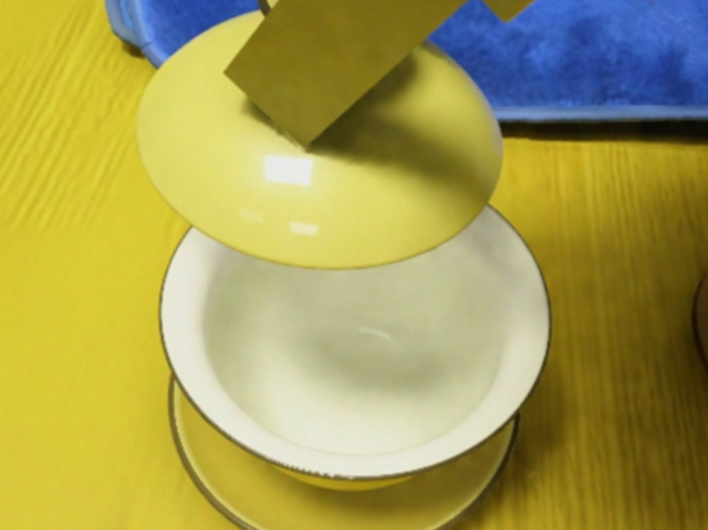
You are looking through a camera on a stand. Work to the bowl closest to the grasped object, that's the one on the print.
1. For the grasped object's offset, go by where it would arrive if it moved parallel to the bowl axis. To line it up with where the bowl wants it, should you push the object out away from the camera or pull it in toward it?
Pull in
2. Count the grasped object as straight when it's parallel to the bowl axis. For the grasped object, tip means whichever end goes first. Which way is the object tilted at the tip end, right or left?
Left
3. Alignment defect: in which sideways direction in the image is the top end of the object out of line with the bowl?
Right
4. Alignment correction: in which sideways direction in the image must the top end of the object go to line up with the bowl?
Left
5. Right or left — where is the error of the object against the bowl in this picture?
Left
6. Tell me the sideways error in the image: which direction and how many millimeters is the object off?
Left, 10 mm
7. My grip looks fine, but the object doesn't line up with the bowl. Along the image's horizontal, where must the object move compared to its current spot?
To the right of it.
